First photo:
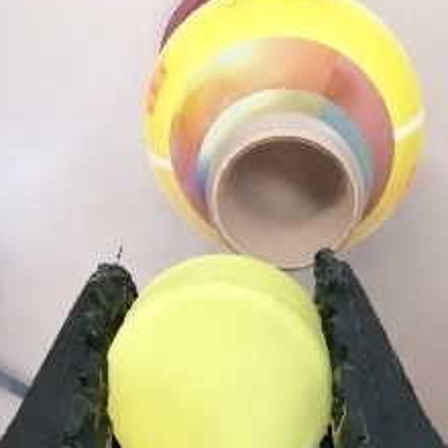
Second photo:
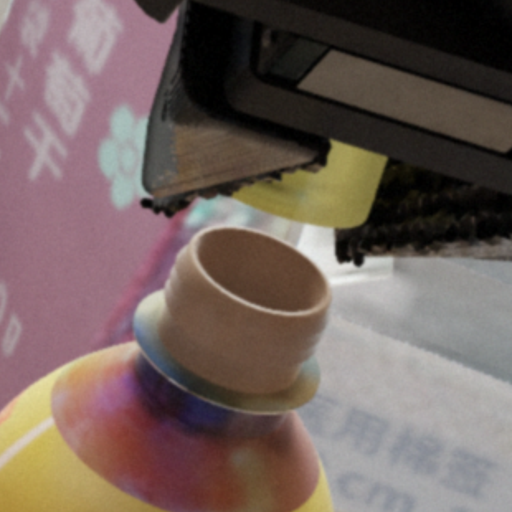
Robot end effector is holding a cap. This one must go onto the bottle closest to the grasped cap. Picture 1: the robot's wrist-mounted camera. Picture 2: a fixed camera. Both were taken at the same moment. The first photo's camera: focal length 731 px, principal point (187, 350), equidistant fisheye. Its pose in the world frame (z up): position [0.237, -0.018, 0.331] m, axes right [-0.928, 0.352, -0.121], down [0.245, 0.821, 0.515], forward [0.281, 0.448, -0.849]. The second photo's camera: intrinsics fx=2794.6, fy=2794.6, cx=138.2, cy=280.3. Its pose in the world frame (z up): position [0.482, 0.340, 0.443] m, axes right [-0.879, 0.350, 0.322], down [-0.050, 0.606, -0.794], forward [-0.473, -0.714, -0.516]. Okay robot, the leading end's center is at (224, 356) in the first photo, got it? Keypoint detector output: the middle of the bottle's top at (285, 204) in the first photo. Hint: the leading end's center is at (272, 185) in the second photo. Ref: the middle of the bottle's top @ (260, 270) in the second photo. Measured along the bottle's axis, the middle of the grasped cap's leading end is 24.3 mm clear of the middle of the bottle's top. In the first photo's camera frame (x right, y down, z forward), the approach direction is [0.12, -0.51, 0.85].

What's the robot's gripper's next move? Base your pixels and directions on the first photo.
Tilt the cap's rear end 13° away from the camera, pivoting on its leading end. Shift the cap 7 mm right and 16 mm towards the camera. Then guide it straight on.

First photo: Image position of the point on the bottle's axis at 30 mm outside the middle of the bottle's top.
(285, 282)

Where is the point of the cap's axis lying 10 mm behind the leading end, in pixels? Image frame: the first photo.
(219, 380)

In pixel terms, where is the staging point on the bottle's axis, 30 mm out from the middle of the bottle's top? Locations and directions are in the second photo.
(326, 118)

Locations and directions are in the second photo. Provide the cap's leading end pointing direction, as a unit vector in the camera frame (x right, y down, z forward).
[-0.32, 0.89, 0.32]

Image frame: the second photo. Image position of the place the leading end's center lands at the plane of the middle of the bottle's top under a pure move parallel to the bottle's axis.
(218, 310)

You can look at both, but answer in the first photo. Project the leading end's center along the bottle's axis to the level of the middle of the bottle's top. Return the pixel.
(235, 283)

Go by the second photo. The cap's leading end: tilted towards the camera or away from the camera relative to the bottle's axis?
Towards
